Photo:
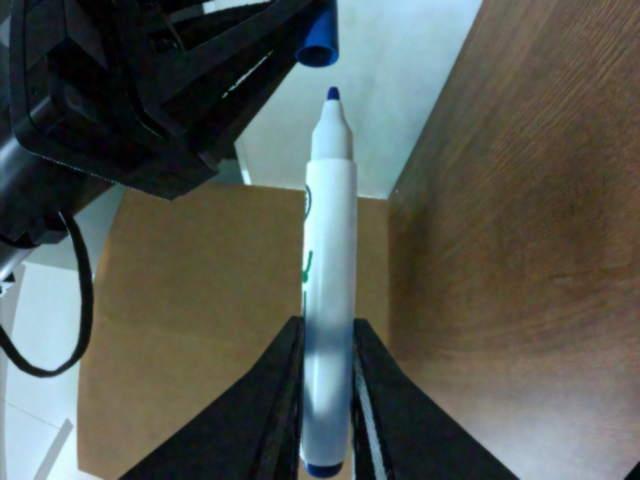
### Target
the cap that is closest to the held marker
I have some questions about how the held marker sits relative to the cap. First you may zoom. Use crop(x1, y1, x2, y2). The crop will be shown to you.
crop(260, 0, 410, 150)
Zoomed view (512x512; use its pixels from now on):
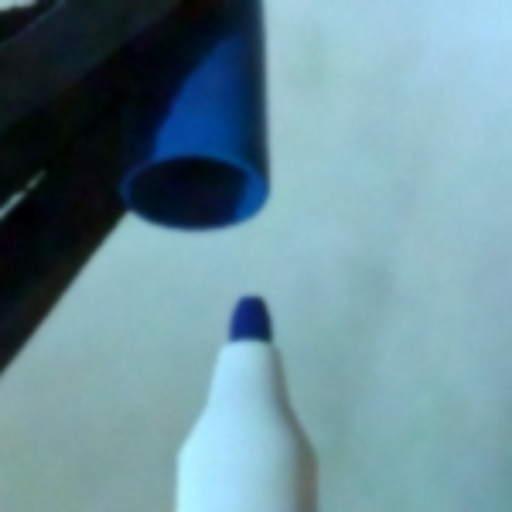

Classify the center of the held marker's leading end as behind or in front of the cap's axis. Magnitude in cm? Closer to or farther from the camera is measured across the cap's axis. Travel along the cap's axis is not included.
0.17 cm in front

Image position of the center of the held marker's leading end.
x=251, y=296

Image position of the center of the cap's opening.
x=194, y=193

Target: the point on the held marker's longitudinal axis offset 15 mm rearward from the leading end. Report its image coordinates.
x=248, y=434

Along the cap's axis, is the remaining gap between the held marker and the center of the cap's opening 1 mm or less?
no

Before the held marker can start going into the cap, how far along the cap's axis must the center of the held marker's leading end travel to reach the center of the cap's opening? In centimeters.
1.35 cm

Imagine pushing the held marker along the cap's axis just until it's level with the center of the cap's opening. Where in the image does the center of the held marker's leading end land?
x=251, y=185
